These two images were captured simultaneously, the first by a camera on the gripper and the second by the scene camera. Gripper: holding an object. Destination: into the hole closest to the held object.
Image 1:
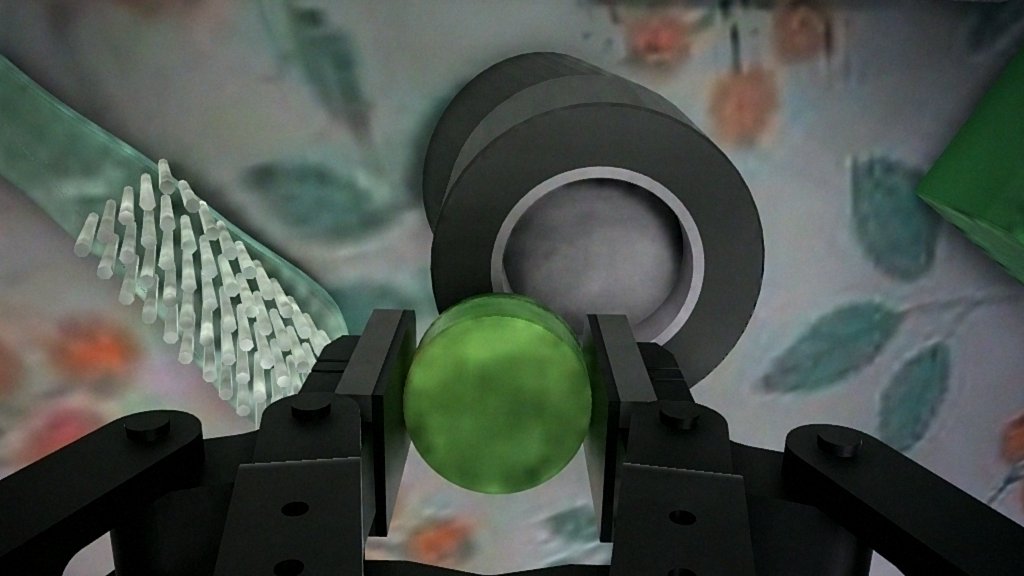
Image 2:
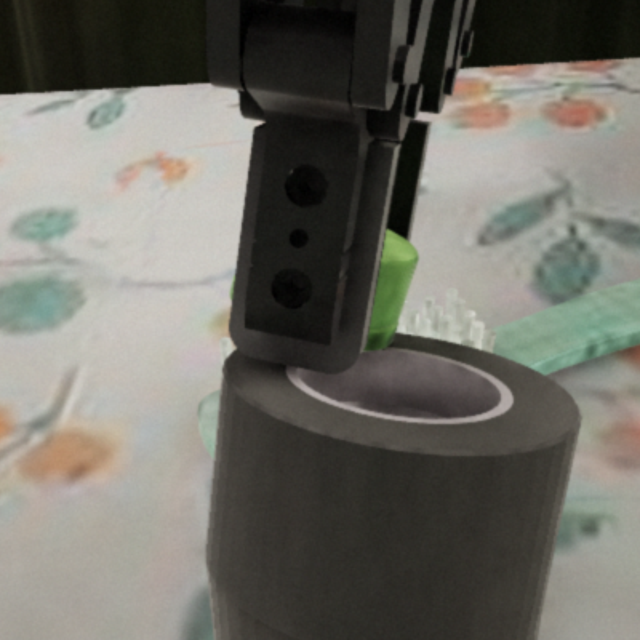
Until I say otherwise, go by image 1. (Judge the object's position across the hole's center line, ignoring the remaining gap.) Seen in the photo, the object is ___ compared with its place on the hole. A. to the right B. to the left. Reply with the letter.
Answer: B

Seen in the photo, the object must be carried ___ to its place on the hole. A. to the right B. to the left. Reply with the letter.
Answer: A

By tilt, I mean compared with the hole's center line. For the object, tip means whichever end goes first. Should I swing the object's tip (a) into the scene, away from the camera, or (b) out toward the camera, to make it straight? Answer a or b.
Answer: b

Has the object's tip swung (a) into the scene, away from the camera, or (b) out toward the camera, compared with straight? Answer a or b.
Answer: a

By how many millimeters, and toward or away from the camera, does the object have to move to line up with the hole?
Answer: 16.9 mm toward the camera.
